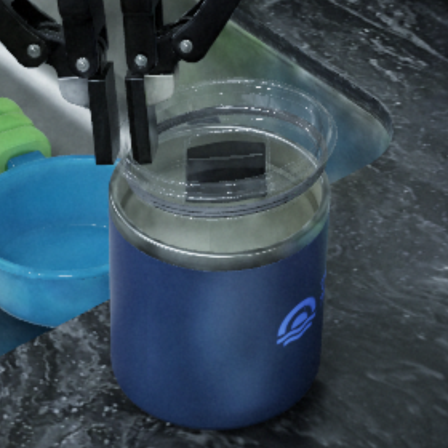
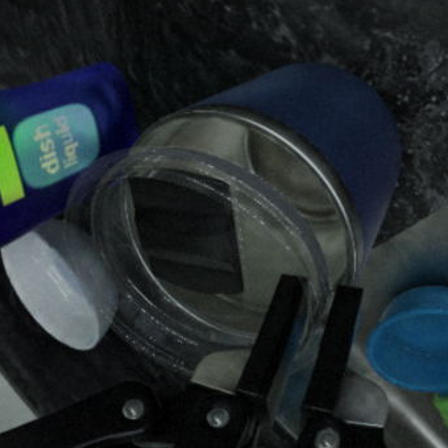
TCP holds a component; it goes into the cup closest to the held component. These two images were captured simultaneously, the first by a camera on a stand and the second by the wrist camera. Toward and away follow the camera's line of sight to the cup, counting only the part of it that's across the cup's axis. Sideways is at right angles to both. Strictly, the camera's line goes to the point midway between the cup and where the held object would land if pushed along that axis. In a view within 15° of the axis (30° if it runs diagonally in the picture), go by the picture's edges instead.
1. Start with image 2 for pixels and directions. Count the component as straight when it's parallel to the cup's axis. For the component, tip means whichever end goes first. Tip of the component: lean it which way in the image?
Right
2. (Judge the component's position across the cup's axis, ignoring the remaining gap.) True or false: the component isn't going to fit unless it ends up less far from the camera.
True
